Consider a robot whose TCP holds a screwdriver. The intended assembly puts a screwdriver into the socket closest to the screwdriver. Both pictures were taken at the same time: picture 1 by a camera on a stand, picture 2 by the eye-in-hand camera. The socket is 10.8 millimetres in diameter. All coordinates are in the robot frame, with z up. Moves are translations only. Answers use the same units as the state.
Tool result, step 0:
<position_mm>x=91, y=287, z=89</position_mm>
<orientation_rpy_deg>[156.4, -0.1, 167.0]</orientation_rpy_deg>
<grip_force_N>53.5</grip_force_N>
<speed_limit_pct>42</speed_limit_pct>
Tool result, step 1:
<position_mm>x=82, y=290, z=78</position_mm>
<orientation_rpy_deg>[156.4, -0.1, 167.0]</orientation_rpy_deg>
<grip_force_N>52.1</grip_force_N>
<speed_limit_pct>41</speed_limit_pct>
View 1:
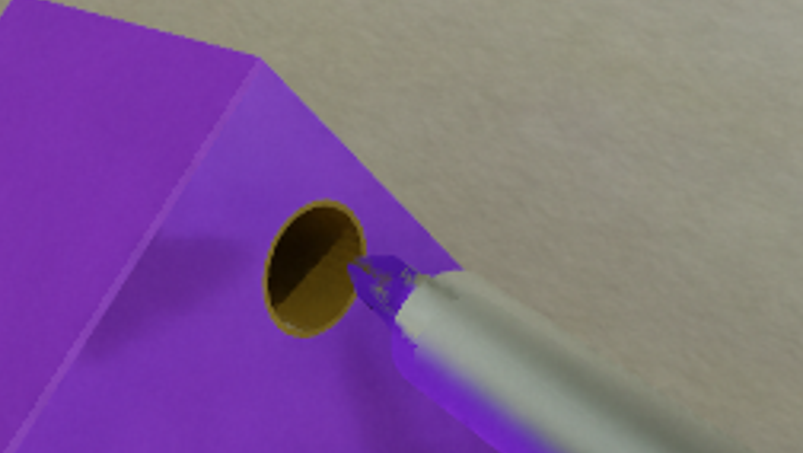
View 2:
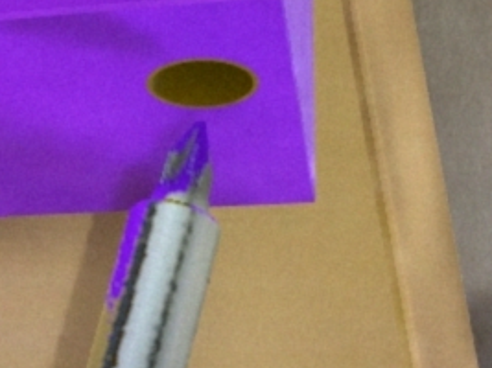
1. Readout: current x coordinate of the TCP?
82 mm

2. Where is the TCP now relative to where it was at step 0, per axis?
x=-9, y=3, z=-11
